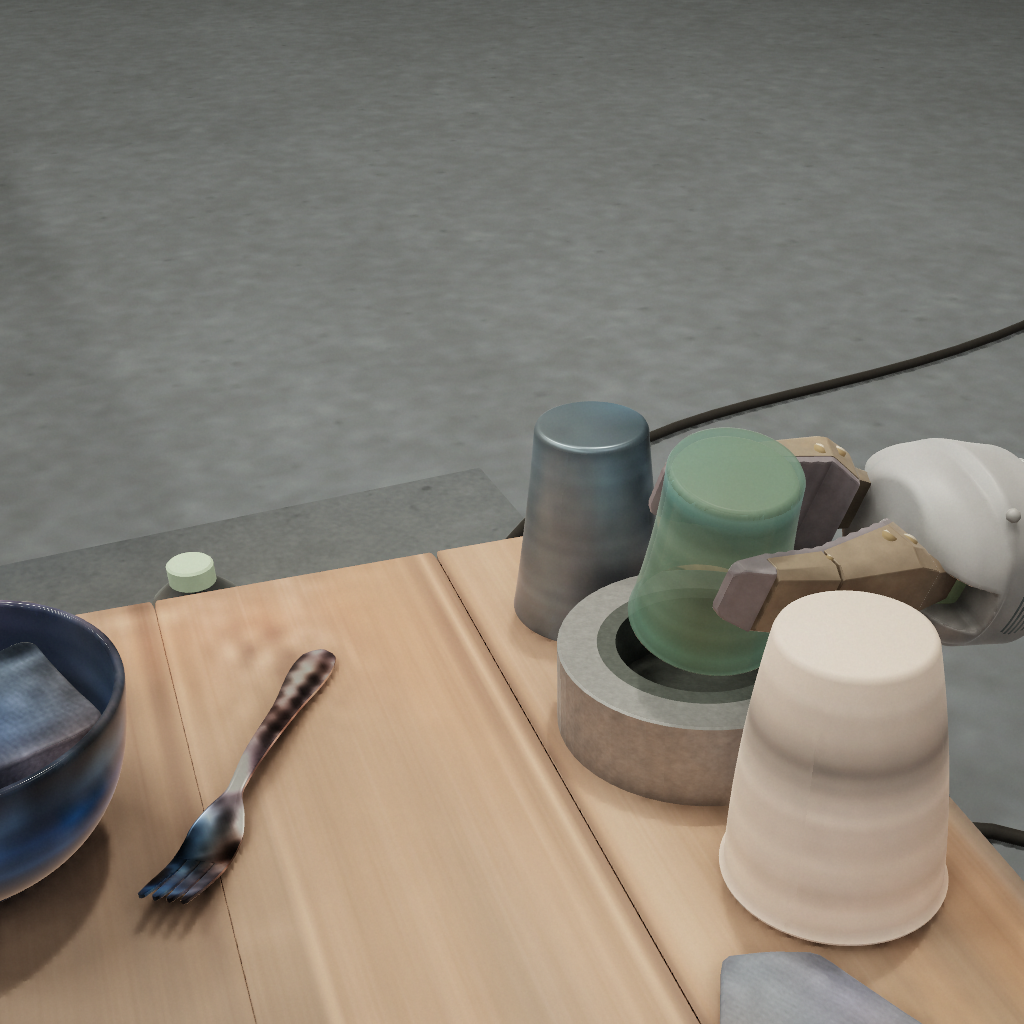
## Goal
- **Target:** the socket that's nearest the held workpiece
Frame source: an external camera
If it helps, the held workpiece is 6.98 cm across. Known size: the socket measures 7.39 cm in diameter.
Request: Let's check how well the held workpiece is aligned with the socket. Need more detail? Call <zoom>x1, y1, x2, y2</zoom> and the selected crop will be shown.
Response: <zoom>570, 370, 940, 740</zoom>
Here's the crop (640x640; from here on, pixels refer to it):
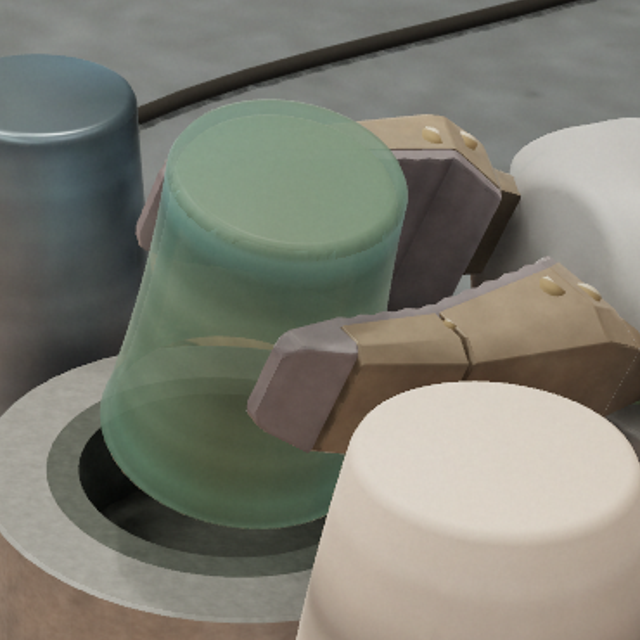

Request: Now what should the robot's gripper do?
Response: Swing the held workpiece's top 6° left and 12° to the far side, pivoting on its bottom. Move the held workpiece 2 mm left and 6 mm to the near side. Then guide it straight in.

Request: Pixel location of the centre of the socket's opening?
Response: [226, 471]

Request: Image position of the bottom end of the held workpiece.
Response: [238, 428]

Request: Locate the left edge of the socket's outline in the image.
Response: [78, 463]

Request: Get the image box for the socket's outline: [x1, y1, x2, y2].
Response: [79, 393, 374, 557]

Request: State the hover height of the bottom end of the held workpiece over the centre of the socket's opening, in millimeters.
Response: 9

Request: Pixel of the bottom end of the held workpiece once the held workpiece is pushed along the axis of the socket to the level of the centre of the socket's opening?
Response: [236, 459]
